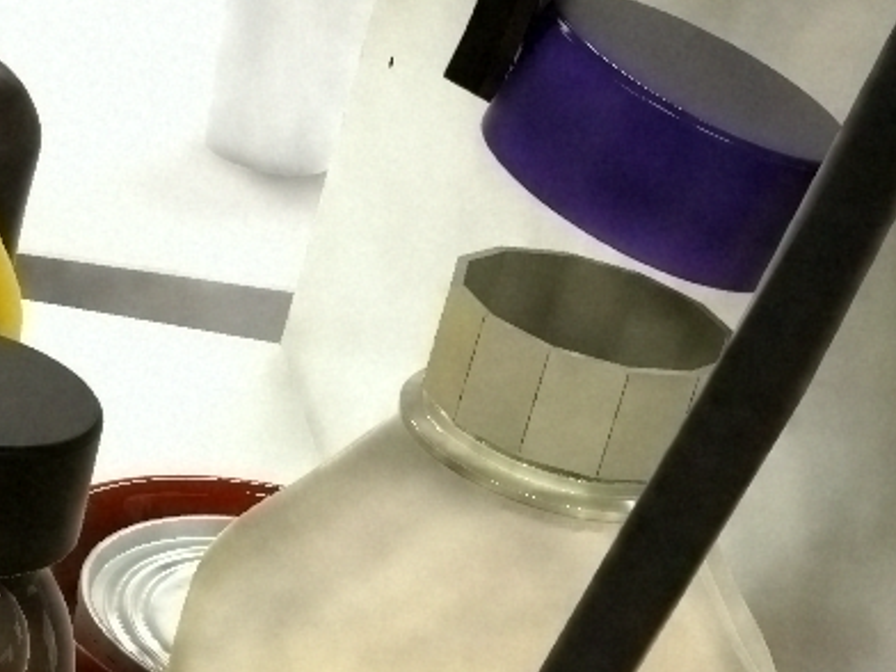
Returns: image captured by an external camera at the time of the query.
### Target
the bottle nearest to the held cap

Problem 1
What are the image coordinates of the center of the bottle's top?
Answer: (596,308)
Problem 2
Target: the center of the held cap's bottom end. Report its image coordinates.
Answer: (634,202)
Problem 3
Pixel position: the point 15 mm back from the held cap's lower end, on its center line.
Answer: (695,93)
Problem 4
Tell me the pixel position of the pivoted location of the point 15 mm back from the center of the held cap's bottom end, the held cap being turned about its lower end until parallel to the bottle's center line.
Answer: (670,83)
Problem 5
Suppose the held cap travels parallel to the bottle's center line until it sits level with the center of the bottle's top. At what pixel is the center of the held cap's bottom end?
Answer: (597,321)
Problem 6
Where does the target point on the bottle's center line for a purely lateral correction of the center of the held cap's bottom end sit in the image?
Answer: (632,190)
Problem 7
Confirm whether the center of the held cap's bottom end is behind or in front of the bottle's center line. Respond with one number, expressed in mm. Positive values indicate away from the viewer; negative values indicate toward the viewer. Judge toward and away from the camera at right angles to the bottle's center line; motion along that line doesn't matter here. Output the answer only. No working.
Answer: -4
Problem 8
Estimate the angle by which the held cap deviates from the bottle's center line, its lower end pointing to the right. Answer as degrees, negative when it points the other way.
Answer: -11
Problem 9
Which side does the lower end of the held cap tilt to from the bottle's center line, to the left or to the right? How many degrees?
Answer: Left, 11°
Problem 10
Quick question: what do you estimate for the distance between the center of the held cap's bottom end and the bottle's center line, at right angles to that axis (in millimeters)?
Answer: 4 mm
